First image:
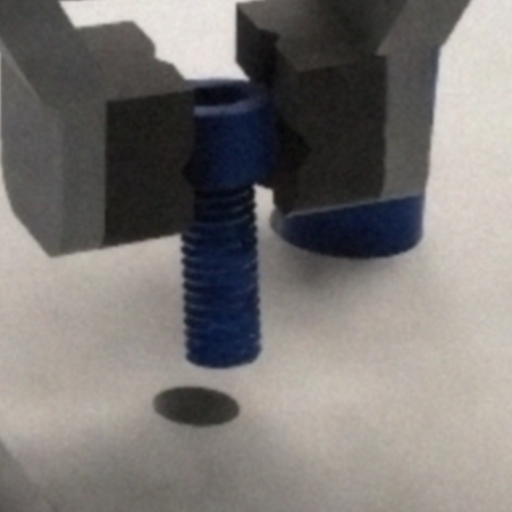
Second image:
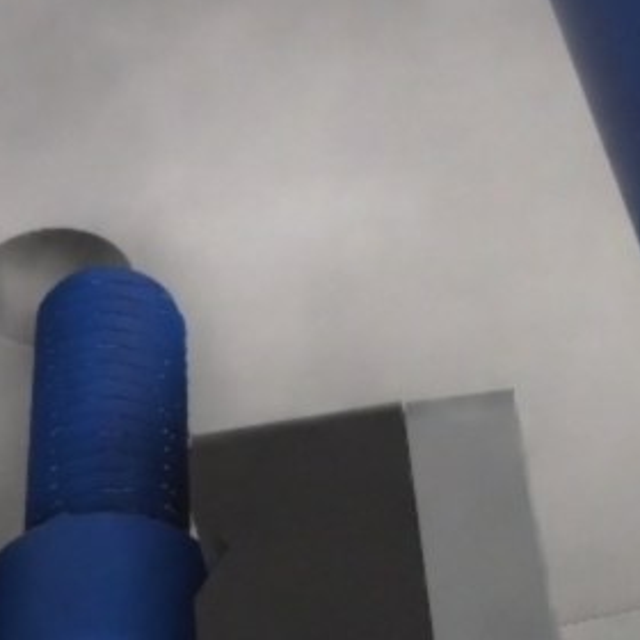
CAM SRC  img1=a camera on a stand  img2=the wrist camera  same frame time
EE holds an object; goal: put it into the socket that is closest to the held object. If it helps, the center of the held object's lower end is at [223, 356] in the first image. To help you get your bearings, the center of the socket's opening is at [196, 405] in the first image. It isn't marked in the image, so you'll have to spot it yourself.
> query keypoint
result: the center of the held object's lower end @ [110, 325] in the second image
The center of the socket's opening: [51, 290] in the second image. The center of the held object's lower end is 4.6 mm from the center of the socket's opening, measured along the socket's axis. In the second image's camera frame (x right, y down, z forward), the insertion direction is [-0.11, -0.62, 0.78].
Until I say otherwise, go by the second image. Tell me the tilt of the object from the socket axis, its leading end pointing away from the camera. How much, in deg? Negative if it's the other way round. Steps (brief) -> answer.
If it were straight, the object would be seen about 46° from end-on
It's seen about 40° from end-on
Its back end leans 46 - 40 = 6° nearer to the camera, so its leading end points further from the camera
Answer: 6
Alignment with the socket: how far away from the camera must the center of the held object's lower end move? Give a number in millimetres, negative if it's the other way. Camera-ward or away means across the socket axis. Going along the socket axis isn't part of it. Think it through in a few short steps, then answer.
The second image: leading end at [110, 325], socket at [51, 290]
The first image: leading end at [223, 356], socket at [196, 405]
Let g be the gap along the axis, d the offset away from the second image's camera, and s the offset to the right in the second image
s ≈ 2.9 mm
In the second image it looks 2.2 mm out along the axis: 0.71 g + 0.7 d - 0.01 s = 2.2
In the first image it looks 5.2 mm out along the axis: 0.9 g - 0.42 d + 0.12 s = 5.2
Solving: g = 4.7 mm, d = -1.6 mm
Answer: 1.6
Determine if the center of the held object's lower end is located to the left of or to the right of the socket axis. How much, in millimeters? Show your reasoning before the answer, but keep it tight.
Leading end at [110, 325], socket at [51, 290]
Gap along the axis ≈ 4.6 mm
Pushed straight in, it lands at [102, 263]
Its miss has a component of 53.8 px to the right
Scale that way ≈ 18.55 px/mm
Offset = 53.8 / 18.55 = 2.9 mm
Answer: Right, 2.9 mm
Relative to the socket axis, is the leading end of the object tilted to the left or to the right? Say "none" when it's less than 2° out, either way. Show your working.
Leading end at [110, 325]
20 mm back along its center line: [105, 608]
If it were straight, that would be at [151, 638]
The difference has a component of 41.6 px to the left
At about 21.8 px/mm, that's 41.6 / 21.8 = 1.9 mm
Its back end leans asin(1.9 / 20) = 5° that way, so its leading end points to the right
Answer: Right
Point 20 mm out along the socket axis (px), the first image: [211, 226]
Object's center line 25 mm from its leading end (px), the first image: [214, 122]
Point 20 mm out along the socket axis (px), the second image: [82, 587]
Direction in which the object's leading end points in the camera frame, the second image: [-0.01, -0.53, 0.85]
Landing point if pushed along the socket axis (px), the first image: [219, 397]
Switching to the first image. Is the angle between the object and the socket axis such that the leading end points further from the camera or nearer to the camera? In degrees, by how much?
Nearer, 5°
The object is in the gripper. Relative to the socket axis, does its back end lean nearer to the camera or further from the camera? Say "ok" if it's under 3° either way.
Further
